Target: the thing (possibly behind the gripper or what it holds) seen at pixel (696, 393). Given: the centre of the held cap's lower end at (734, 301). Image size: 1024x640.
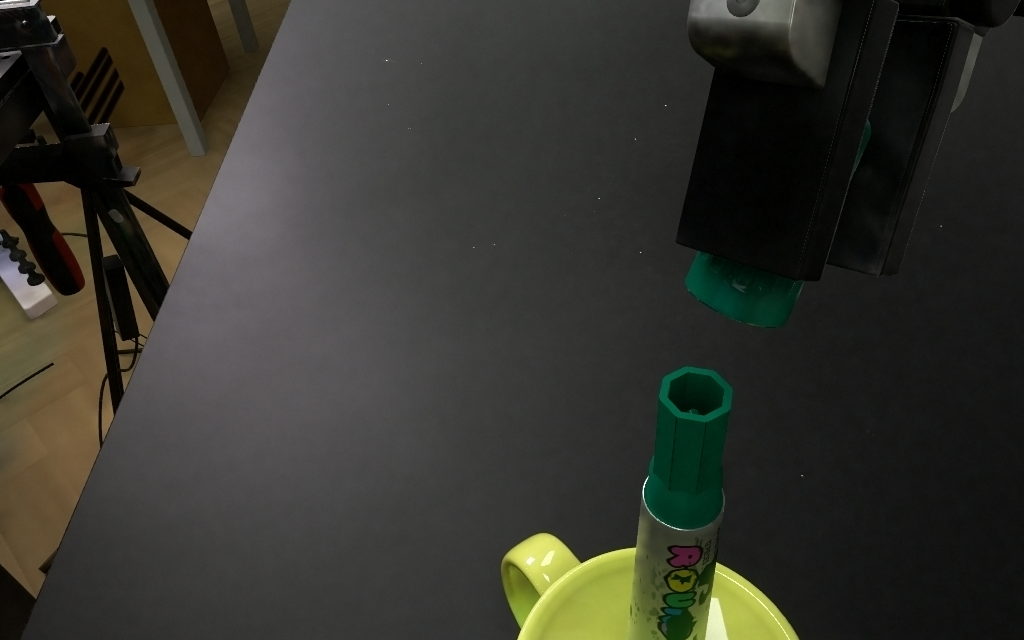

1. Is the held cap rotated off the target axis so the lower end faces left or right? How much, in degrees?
Left, 15°
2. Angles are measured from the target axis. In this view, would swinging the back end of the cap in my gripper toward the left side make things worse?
No
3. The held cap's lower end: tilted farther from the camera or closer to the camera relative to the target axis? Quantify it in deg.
Closer, 22°
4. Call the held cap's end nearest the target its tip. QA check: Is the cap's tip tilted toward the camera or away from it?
The tip is tilted 22° toward the camera.
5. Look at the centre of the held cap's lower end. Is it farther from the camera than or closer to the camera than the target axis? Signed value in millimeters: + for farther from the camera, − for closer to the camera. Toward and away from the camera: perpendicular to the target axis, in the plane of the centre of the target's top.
4
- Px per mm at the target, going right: 5.9
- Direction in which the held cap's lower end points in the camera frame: [-0.29, 0.86, 0.43]
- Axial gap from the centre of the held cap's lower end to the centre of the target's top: 19 mm
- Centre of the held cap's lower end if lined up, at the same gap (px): (705, 316)
